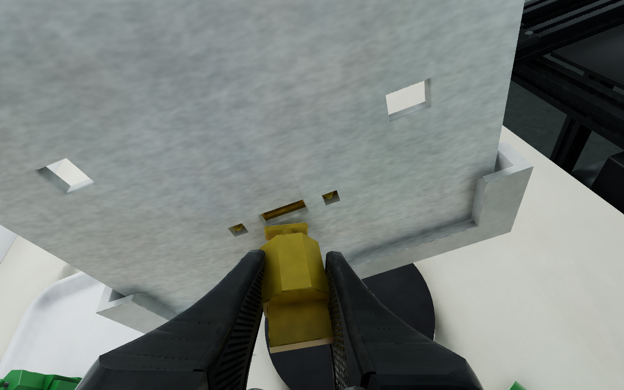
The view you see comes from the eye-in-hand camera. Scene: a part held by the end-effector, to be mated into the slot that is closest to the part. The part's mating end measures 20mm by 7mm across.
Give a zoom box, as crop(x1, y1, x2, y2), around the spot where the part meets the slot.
crop(190, 130, 450, 390)
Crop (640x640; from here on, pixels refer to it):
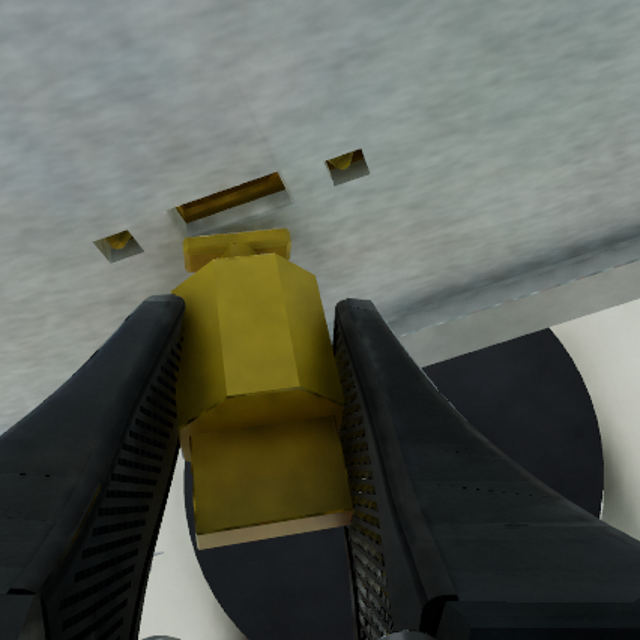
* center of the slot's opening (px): (231, 208)
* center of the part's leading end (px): (236, 241)
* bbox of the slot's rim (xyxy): [168, 174, 292, 240]
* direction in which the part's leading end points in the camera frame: [-0.17, -0.68, 0.71]
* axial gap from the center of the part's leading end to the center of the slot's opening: 3 mm
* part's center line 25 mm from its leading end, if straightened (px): (251, 354)
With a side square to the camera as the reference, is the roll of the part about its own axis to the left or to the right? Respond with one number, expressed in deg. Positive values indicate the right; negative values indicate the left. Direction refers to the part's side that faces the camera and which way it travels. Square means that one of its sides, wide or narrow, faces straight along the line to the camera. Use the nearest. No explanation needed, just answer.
4.3
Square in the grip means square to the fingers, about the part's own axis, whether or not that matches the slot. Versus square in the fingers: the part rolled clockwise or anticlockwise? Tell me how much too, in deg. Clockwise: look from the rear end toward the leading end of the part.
0.1° clockwise
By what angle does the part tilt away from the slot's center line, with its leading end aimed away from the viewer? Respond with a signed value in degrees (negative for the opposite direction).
-0.9
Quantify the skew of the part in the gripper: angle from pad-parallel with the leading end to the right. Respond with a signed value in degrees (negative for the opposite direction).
-9.5
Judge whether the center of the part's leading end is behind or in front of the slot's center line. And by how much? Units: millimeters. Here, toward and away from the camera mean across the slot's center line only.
6 mm behind
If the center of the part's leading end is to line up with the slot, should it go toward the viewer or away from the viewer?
toward
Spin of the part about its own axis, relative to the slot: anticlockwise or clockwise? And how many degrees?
20.3° clockwise
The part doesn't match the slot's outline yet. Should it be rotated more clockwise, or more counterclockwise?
It should be rotated more counterclockwise.
